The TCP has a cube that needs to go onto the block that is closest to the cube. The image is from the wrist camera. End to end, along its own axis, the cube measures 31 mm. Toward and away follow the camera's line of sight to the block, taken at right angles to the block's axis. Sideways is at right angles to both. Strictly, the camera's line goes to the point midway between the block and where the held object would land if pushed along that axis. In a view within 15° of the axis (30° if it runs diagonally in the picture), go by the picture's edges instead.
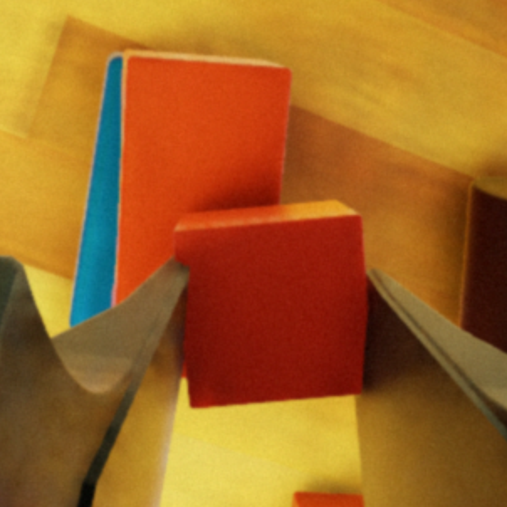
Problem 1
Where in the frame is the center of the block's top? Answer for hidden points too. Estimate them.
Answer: (199, 229)
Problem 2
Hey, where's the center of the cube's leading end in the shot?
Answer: (265, 282)
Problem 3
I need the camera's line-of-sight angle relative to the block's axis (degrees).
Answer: 13.9°
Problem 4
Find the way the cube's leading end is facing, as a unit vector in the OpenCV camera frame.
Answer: [0.00, -0.17, 0.99]
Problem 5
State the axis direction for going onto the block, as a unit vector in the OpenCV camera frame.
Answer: [-0.12, -0.30, 0.95]
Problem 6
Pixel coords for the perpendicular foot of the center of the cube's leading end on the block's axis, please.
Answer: (202, 235)
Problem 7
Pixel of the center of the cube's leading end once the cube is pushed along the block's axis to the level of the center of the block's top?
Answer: (261, 275)
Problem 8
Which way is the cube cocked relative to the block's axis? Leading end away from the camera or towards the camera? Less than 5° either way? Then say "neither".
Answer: Away
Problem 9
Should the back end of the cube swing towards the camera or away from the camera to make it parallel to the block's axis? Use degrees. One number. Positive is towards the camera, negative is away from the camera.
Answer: -10.0
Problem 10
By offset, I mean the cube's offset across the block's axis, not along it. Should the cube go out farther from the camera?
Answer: No
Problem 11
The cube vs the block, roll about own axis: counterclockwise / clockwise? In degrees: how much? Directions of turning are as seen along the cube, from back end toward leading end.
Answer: Counterclockwise, 9.2°
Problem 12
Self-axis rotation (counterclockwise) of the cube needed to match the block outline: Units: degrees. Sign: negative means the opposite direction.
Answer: -9.2
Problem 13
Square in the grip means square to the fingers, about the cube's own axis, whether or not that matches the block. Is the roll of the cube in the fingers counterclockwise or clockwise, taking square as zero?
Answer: Counterclockwise
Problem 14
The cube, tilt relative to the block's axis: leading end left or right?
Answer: Right
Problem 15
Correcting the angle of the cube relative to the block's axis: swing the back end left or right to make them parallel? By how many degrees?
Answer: Right, 2.8°
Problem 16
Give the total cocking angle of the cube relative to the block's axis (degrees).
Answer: 10.4°
